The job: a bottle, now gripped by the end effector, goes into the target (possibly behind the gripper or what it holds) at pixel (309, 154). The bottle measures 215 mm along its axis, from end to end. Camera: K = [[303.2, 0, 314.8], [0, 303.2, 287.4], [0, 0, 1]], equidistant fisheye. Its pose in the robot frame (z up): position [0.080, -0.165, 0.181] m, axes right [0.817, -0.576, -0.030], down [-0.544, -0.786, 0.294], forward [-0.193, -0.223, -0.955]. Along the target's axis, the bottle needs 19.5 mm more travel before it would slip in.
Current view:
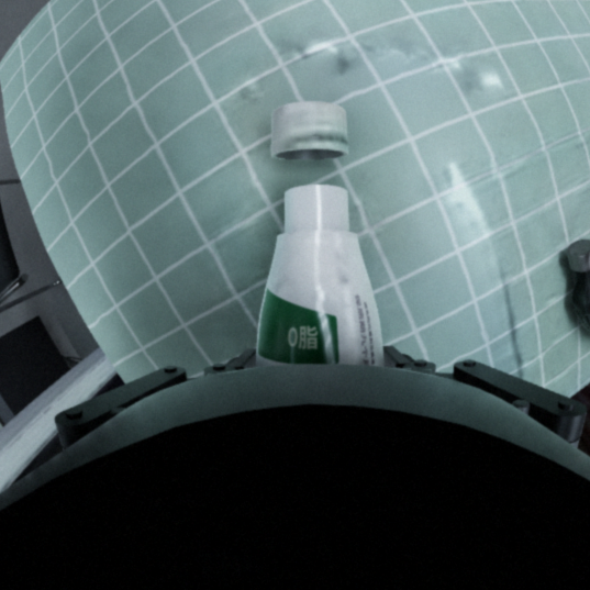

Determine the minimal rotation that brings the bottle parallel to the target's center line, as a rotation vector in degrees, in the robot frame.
[11, -8, -1]

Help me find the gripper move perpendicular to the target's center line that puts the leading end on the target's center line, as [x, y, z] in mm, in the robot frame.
[-2.3, 1.5, -4.2]

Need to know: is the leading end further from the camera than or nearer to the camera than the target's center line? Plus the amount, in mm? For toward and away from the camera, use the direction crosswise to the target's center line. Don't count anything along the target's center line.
Hard to tell from this view: somewhere between 13 mm nearer and 3 mm further. A closer look or another angle would help.

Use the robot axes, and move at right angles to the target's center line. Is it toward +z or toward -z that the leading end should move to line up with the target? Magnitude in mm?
Unclear from this view: somewhere between 16 mm -z and 1 mm -z. A closer look or another angle would help.

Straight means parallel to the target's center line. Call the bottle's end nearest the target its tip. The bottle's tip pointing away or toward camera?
away

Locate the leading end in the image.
(316, 193)

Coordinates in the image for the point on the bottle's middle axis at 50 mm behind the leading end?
(318, 298)

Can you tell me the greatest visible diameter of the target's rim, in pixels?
69 px

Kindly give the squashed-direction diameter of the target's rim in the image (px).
10 px

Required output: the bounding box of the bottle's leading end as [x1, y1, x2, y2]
[284, 184, 347, 200]

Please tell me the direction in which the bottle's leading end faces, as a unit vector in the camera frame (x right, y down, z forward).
[-0.02, -1.00, -0.05]

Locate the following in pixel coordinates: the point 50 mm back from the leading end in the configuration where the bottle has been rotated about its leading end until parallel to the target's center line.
(318, 293)

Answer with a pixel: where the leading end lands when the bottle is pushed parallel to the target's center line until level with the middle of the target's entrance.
(315, 153)

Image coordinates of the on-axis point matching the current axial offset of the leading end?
(310, 193)
